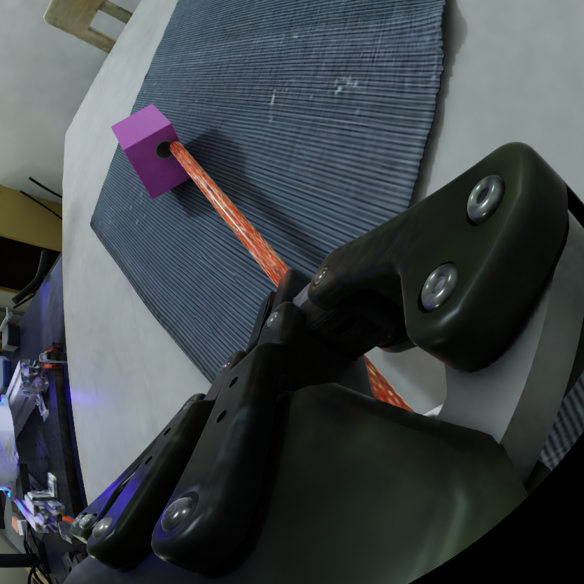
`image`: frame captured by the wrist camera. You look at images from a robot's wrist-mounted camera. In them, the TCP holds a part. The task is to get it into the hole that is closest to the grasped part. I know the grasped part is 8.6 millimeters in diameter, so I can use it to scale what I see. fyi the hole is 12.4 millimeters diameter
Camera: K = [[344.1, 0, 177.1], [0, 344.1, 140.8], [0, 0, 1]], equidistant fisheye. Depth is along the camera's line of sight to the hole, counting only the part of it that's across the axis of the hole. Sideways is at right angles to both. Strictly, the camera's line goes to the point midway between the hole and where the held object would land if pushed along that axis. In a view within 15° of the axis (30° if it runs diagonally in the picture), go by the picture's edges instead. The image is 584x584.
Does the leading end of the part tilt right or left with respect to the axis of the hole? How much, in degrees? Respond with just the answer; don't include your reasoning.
1 degree right
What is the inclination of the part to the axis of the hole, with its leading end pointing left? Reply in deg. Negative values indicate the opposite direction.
-1
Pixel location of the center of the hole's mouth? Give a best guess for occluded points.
(165, 149)
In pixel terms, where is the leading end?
(175, 146)
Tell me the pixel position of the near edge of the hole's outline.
(160, 143)
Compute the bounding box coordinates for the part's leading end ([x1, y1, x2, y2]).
[169, 141, 181, 152]
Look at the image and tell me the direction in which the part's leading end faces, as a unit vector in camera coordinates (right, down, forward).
[-0.34, -0.39, 0.86]
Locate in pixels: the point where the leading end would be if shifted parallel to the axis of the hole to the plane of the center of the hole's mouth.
(174, 145)
